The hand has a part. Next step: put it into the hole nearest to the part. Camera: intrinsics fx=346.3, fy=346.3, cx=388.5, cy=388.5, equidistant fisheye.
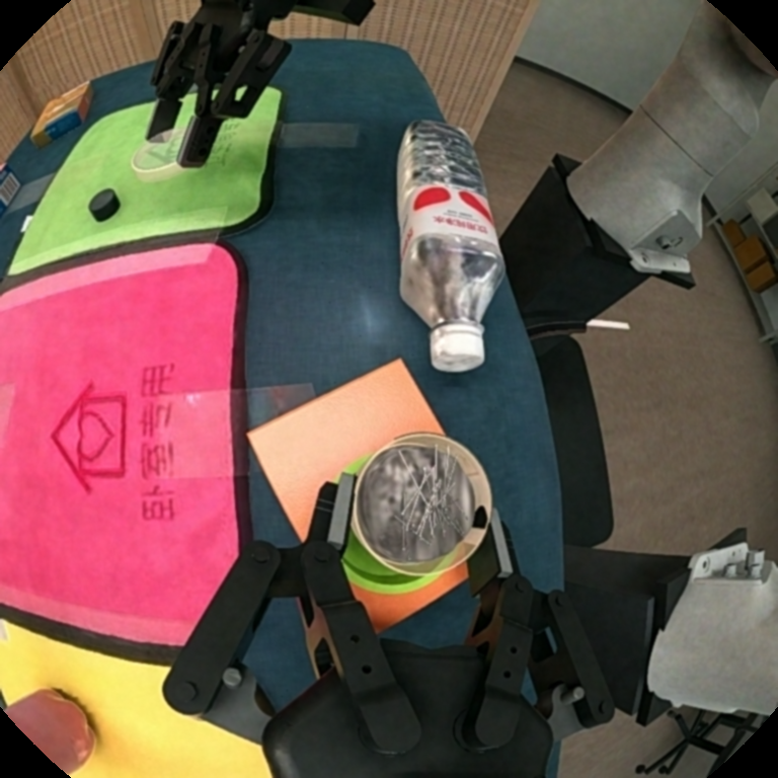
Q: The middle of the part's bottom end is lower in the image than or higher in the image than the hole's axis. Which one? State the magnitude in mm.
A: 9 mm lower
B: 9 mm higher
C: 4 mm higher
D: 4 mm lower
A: B
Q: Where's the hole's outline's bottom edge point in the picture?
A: [395, 585]
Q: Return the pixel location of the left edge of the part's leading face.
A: [347, 504]
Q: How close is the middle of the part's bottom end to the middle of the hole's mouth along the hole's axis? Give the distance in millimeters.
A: Can't tell exactly when looking along the axis: probably 0 to 12 mm. A side view would settle it.
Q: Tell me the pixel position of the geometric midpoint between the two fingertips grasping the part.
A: [414, 509]
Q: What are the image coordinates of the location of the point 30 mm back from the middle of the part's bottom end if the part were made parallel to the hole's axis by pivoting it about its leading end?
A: [429, 506]
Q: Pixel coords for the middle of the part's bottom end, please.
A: [410, 504]
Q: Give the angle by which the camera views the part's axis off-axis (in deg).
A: 16°
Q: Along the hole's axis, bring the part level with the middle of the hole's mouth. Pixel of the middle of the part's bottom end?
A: [407, 503]
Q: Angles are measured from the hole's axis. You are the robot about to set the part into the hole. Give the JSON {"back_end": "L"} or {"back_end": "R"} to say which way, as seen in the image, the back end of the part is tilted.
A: {"back_end": "R"}
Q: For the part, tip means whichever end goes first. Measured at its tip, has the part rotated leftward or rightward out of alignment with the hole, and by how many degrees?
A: Leftward, 2°
